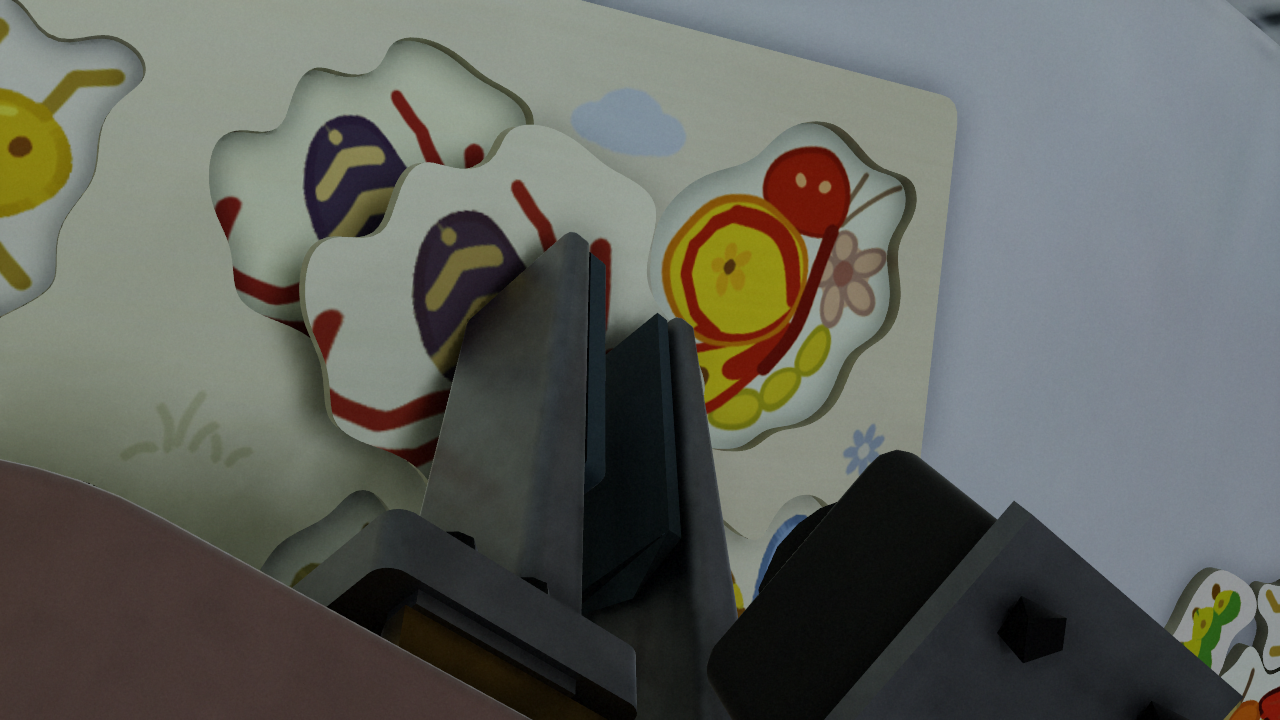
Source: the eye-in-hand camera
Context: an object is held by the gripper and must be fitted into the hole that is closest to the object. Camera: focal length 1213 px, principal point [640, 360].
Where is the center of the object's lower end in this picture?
[510, 351]
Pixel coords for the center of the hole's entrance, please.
[411, 241]
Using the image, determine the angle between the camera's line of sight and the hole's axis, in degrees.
17.6
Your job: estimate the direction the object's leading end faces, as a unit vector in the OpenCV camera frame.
[-0.47, -0.11, 0.87]
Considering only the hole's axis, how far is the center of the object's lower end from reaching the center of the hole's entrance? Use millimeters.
28.5 mm
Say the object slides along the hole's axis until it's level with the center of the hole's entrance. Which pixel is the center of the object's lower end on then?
[446, 339]
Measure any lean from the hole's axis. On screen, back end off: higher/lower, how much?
Lower, 2.0°
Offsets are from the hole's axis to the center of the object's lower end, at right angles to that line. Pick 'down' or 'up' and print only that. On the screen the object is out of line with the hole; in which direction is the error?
down
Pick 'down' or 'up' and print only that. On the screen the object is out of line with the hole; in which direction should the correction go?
up
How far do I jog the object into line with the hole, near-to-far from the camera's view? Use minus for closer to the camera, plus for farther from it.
-7.7 mm
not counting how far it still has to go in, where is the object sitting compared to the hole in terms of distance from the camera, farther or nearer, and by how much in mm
farther, 7.7 mm
